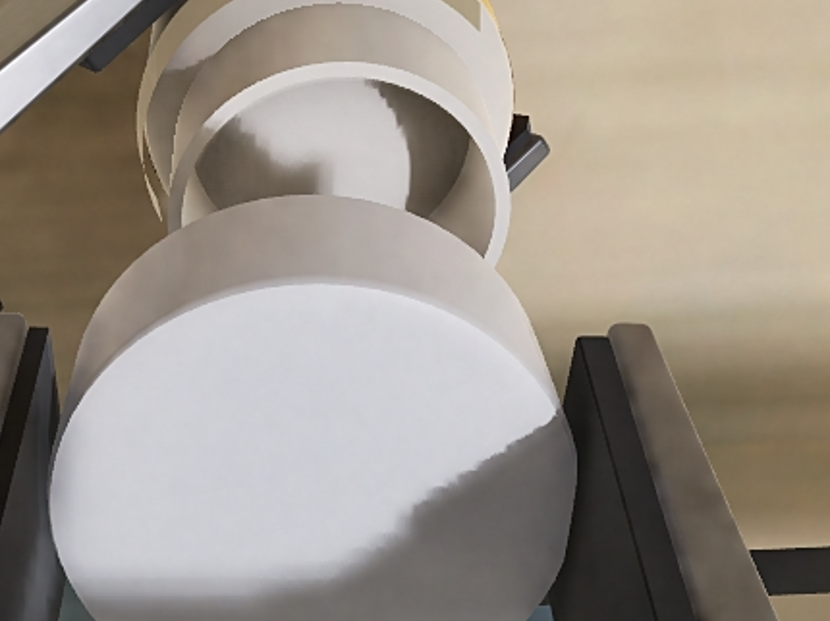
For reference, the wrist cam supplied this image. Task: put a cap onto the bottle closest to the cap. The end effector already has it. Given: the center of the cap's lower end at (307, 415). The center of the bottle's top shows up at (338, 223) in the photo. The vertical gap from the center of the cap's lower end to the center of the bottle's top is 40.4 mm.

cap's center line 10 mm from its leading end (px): (310, 466)
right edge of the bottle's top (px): (512, 211)
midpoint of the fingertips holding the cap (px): (311, 434)
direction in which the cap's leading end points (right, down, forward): [0.00, -0.52, 0.86]
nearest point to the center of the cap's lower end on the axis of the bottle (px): (354, 415)
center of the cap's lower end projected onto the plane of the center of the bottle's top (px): (300, 223)
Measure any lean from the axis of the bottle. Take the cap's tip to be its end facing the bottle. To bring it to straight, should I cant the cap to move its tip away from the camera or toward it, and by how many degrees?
Tip toward the camera, 8°
